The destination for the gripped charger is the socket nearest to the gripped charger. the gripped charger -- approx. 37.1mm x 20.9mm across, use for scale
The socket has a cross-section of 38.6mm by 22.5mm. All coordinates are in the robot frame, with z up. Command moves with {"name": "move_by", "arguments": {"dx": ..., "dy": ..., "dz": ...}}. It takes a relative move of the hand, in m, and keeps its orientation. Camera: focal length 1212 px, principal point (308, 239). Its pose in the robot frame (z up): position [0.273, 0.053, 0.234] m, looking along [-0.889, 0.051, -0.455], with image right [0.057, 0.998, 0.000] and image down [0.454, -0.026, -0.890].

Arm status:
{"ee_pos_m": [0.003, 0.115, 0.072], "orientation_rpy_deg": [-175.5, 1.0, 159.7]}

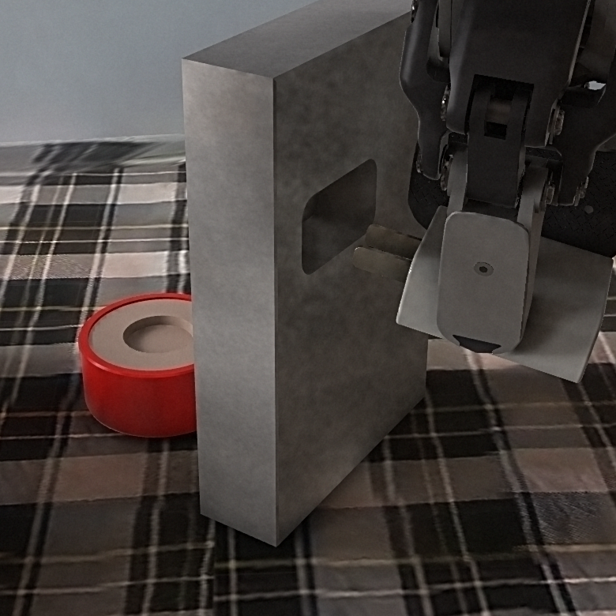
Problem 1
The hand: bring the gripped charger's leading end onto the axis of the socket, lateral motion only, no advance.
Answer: {"name": "move_by", "arguments": {"dx": -0.004, "dy": 0.003, "dz": 0.004}}
